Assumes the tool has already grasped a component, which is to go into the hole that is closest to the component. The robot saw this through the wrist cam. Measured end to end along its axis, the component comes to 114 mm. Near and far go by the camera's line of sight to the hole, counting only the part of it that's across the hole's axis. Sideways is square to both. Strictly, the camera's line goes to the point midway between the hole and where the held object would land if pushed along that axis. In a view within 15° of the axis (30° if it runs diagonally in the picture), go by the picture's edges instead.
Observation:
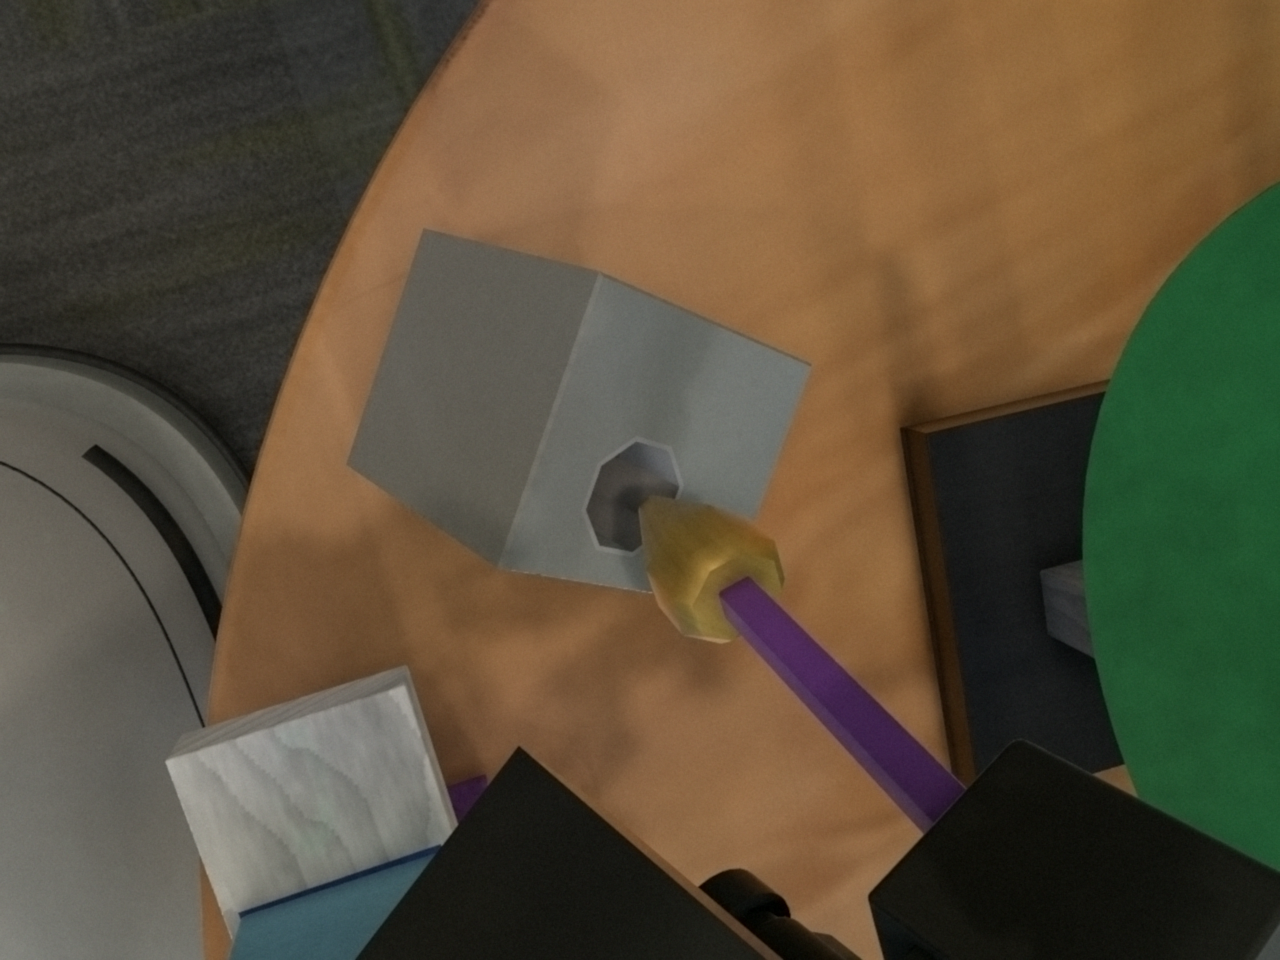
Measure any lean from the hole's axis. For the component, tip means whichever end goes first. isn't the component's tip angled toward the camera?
no

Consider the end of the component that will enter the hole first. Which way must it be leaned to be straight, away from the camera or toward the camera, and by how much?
Toward the camera, 9°

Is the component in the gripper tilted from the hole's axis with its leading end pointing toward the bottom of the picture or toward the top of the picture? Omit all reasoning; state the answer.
up

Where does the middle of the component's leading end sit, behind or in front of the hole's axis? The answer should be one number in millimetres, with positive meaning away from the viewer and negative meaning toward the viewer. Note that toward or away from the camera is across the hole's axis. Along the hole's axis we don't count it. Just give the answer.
0.5
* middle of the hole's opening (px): (634, 497)
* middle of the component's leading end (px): (650, 506)
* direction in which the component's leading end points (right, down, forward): [-0.41, -0.41, 0.81]
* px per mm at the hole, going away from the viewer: 5.9
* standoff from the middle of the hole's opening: 2.7 mm
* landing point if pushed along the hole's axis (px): (636, 500)
